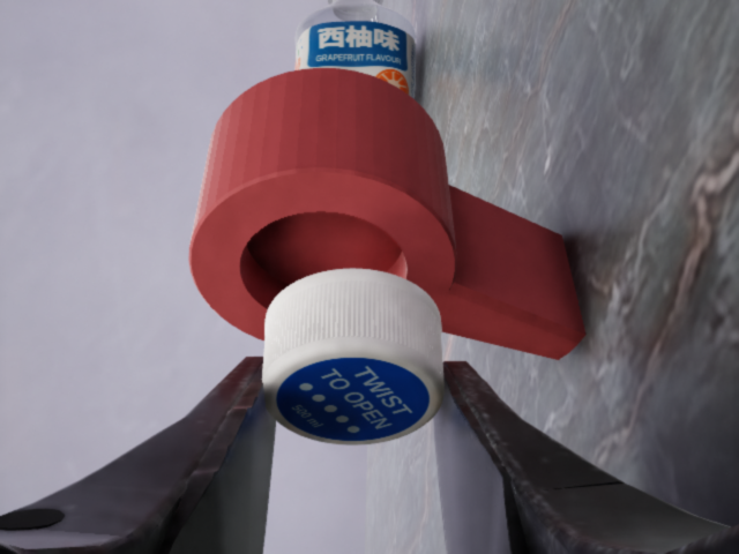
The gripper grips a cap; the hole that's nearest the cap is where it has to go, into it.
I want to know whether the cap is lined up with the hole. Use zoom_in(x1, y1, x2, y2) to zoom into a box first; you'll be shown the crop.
zoom_in(200, 40, 620, 460)
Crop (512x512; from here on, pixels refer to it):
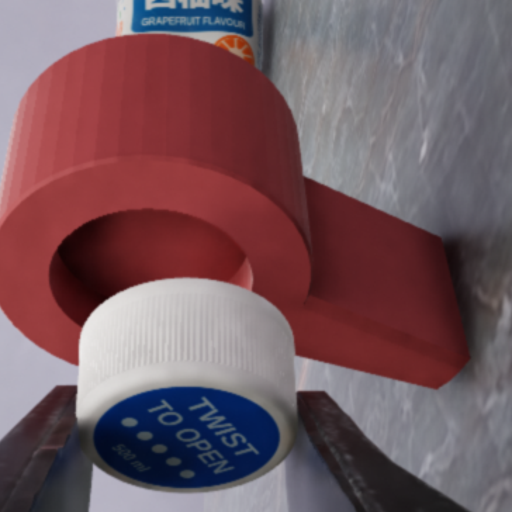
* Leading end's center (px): (187, 348)
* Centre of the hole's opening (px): (150, 283)
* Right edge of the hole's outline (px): (252, 285)
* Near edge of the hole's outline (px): (151, 208)
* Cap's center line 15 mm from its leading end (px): (186, 437)
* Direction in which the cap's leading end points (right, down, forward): [-0.01, -0.75, 0.66]
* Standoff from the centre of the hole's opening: 15.4 mm
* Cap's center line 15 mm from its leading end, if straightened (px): (186, 435)
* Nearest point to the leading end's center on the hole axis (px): (148, 360)
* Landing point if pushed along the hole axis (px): (187, 270)

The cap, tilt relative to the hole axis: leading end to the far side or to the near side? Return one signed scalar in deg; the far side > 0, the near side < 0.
-1

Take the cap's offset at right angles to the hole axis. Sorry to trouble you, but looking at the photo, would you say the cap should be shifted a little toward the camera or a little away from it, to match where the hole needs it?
away

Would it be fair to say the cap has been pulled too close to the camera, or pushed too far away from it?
pulled
